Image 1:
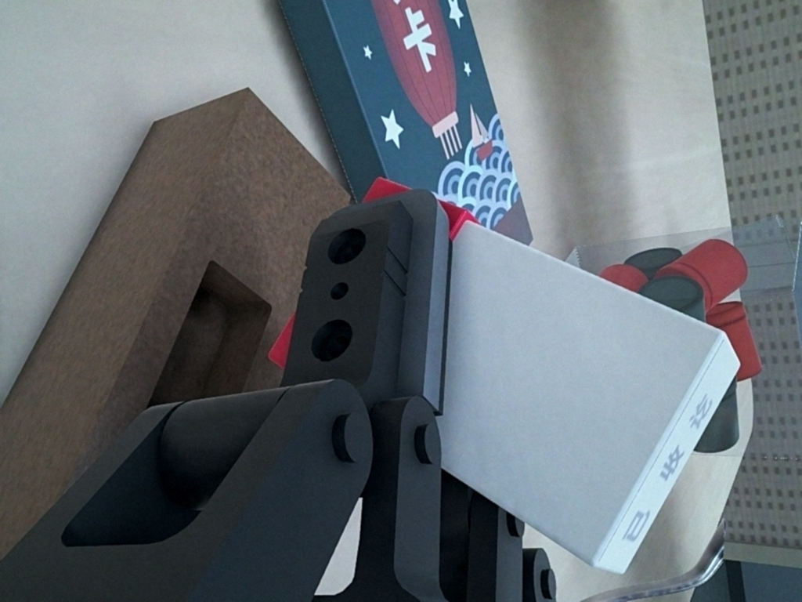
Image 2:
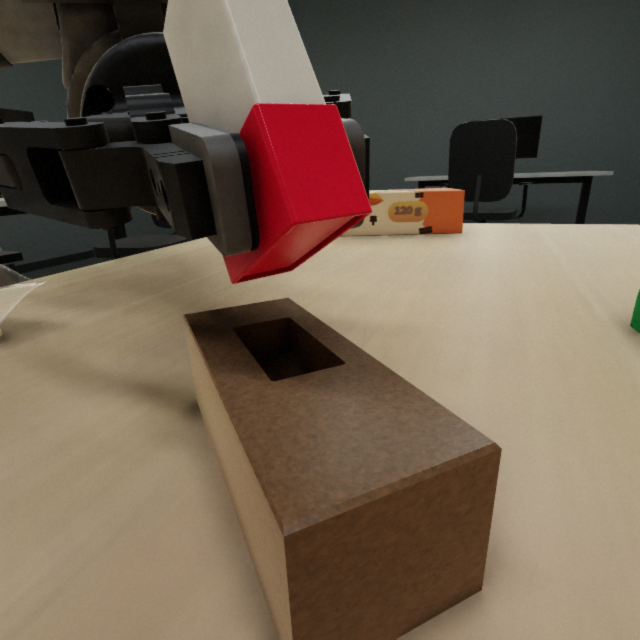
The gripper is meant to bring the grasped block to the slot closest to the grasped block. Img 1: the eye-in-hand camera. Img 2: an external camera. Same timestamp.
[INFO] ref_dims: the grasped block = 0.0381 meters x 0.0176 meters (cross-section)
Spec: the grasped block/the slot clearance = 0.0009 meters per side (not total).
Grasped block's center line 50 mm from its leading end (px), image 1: x=573, y=405
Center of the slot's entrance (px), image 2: x=282, y=343
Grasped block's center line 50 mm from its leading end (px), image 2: x=222, y=40

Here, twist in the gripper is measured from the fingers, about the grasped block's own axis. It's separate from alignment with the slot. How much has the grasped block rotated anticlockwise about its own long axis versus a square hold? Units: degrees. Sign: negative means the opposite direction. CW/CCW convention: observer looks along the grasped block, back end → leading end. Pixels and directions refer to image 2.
9
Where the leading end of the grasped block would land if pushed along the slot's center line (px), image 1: x=246, y=297

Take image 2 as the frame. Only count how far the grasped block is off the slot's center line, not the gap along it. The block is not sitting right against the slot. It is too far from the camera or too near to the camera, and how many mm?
Too near to the camera, by 17.4 mm.

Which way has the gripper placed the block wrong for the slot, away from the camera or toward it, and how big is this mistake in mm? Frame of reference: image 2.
Toward the camera, 17.4 mm.
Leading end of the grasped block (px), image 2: x=292, y=253
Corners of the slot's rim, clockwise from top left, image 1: x=210, y=258, x=273, y=306, x=208, y=484, x=129, y=447
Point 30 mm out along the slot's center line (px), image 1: x=324, y=364
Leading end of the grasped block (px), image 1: x=350, y=284
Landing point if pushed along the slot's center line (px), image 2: x=299, y=370
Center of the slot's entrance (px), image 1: x=209, y=369

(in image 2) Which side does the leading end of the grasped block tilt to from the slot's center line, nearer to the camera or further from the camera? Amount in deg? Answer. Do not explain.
Nearer, 23 deg

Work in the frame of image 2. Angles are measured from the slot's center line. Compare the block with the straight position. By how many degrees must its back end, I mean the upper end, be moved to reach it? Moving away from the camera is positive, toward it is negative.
-23°
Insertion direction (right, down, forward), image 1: [-0.82, 0.08, 0.57]
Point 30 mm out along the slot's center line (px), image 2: x=274, y=235

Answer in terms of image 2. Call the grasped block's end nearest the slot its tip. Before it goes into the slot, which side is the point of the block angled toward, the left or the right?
It's angled toward the right.

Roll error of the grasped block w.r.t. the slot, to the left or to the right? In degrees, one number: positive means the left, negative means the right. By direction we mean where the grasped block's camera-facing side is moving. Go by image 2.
-8
